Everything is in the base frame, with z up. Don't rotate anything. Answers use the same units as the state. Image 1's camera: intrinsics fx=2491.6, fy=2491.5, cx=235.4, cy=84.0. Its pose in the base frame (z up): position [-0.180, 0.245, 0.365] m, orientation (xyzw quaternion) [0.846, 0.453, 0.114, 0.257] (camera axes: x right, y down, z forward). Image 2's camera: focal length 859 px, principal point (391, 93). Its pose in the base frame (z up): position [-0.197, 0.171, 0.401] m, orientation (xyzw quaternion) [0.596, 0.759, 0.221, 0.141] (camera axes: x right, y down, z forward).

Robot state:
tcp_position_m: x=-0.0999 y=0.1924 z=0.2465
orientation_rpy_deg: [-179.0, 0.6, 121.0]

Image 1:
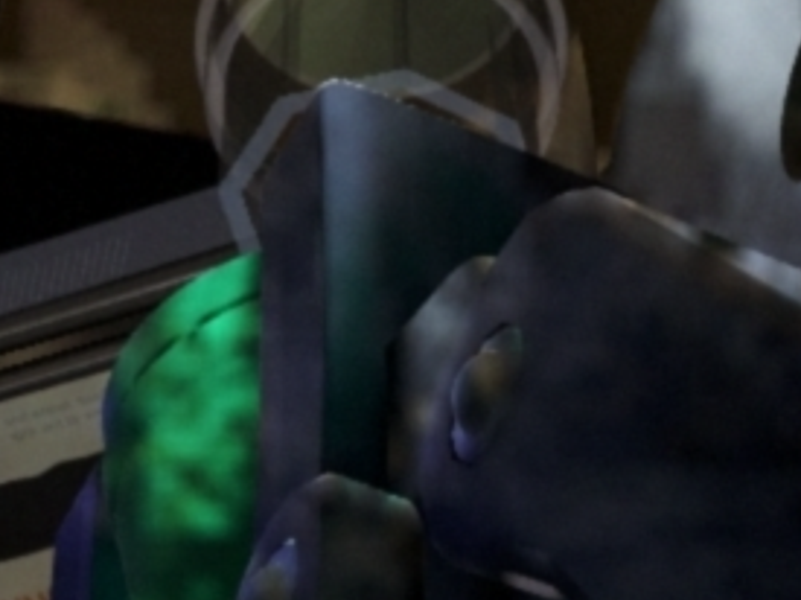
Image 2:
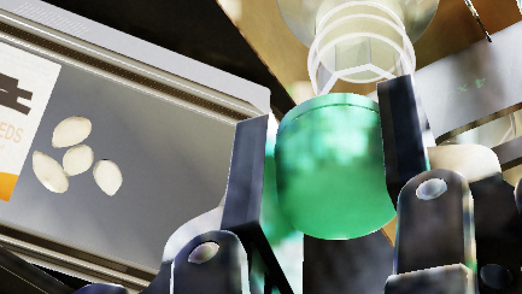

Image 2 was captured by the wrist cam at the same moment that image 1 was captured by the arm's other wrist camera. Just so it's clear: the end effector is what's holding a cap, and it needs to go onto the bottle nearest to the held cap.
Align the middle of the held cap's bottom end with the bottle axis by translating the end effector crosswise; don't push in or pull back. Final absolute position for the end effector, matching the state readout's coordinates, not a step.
x=-0.1009 y=0.1983 z=0.2465
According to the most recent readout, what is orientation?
[-179.0, 0.6, 121.0]
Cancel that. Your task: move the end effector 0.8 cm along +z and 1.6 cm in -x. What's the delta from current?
x=-0.0160 y=0.0000 z=0.0080
